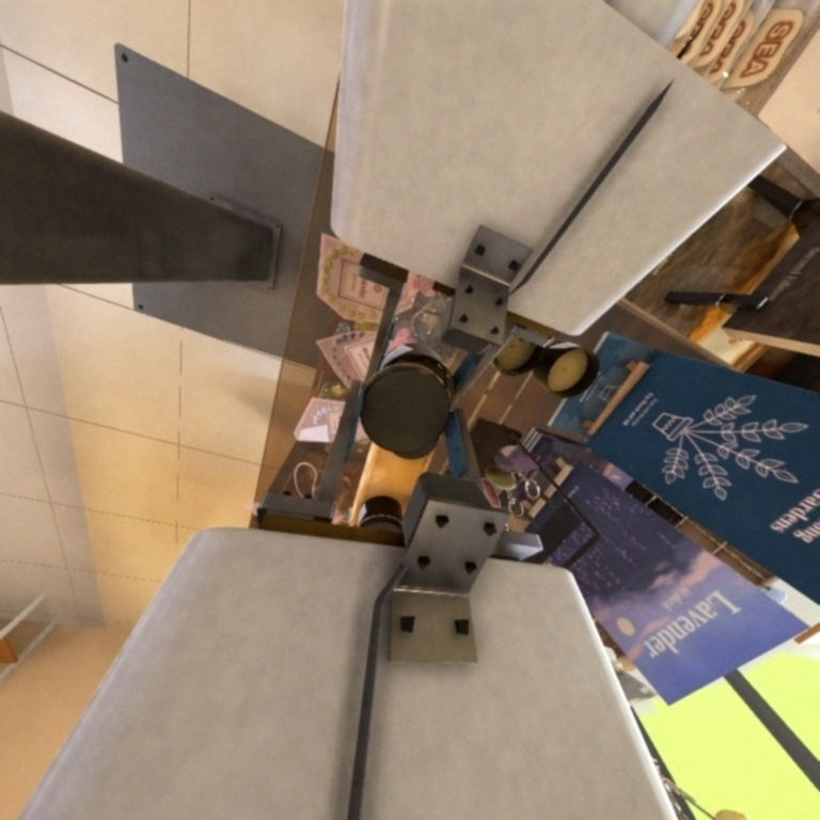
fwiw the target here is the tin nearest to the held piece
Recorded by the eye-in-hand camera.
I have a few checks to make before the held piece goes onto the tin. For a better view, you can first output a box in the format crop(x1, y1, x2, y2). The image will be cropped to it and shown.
crop(310, 310, 480, 480)
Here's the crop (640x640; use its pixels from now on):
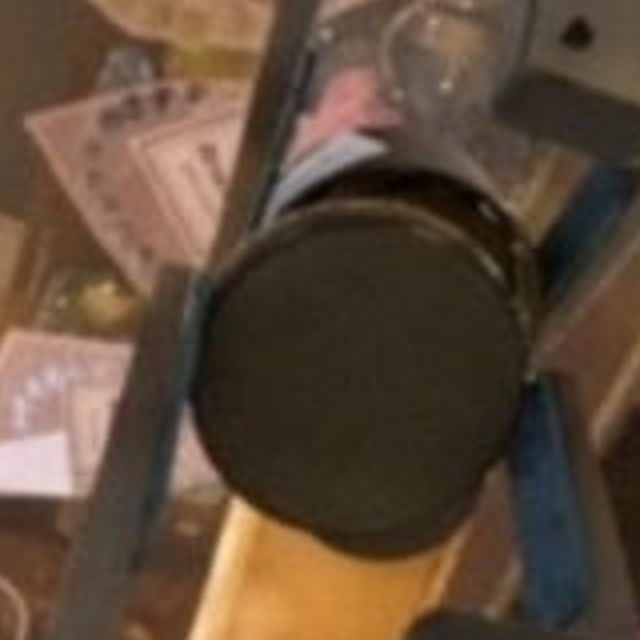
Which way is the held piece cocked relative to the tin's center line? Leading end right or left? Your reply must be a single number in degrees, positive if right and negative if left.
-5
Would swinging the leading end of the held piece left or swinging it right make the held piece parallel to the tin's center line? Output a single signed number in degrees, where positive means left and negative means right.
-5
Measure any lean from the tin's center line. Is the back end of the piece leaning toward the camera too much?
Yes
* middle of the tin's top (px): [399, 321]
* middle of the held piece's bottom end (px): [356, 370]
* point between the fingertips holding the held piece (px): [363, 356]
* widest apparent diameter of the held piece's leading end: 341 px
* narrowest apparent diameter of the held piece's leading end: 315 px
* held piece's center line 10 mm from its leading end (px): [363, 388]
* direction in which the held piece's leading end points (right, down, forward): [-0.15, -0.36, 0.92]
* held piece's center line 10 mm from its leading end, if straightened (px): [359, 393]
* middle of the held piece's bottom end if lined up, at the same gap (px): [406, 353]
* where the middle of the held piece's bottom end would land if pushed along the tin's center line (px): [353, 337]
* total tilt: 7°
